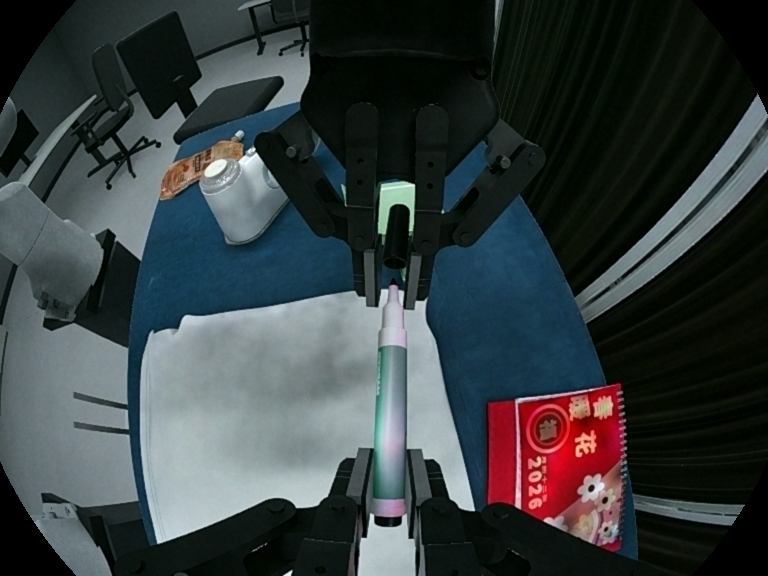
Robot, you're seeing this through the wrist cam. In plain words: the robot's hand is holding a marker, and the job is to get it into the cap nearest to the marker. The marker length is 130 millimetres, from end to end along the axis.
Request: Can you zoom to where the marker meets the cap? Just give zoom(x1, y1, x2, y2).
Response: zoom(350, 240, 450, 340)
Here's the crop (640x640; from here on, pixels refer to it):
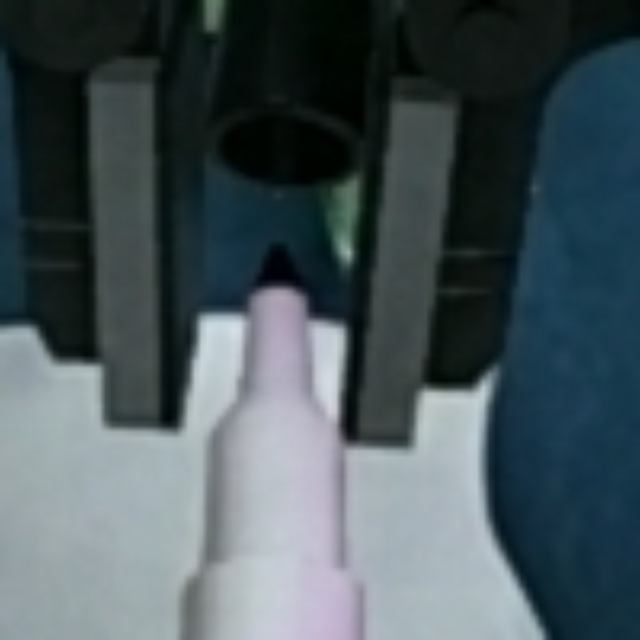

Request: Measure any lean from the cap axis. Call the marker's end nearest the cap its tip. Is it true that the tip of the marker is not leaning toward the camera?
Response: Yes

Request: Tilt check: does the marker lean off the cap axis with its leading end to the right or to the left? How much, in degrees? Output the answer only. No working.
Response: 4.0° left
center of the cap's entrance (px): (284, 151)
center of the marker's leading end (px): (278, 249)
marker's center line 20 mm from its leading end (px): (275, 442)
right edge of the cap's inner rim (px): (351, 158)
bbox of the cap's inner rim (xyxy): [218, 115, 351, 185]
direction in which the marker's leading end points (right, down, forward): [0.03, -0.84, 0.55]
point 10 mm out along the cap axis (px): (275, 245)
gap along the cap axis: 11 mm
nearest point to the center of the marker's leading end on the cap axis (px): (274, 250)
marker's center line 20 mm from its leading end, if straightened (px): (258, 453)
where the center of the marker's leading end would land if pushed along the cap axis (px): (288, 150)
